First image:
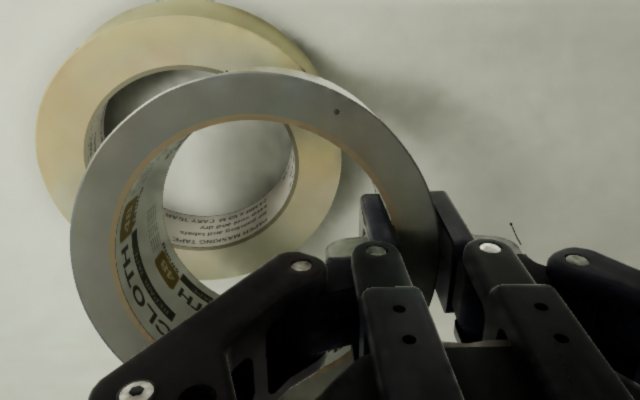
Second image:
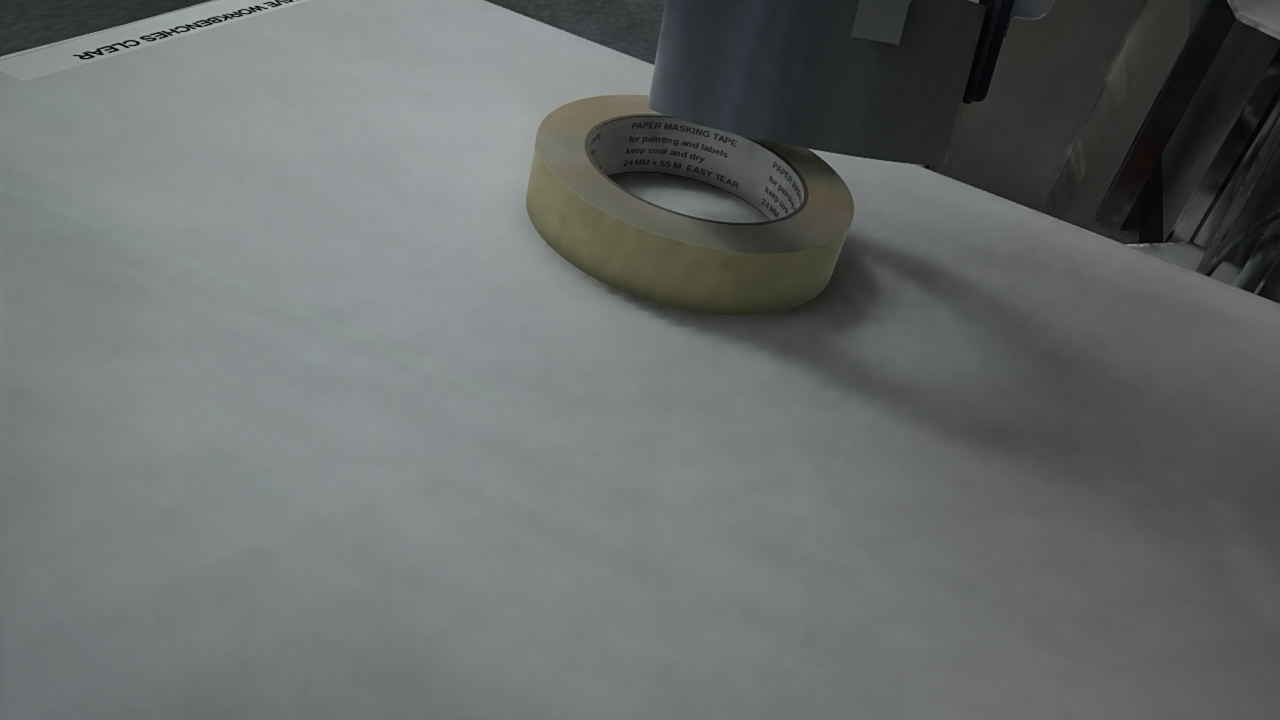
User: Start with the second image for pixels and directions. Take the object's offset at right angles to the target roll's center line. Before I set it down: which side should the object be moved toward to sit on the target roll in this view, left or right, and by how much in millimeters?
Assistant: Left, 29.1 millimeters
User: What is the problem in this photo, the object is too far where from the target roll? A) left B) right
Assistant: B
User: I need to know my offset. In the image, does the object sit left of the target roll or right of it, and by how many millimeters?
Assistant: Right of it, 29.1 mm
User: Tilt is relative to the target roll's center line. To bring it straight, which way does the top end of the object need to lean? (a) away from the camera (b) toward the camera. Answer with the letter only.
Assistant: b
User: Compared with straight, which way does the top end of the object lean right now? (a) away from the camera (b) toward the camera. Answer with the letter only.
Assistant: a
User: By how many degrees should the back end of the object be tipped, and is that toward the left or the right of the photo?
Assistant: 5.5°, toward the right.
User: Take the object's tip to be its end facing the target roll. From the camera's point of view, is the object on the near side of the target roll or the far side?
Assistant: The near side.
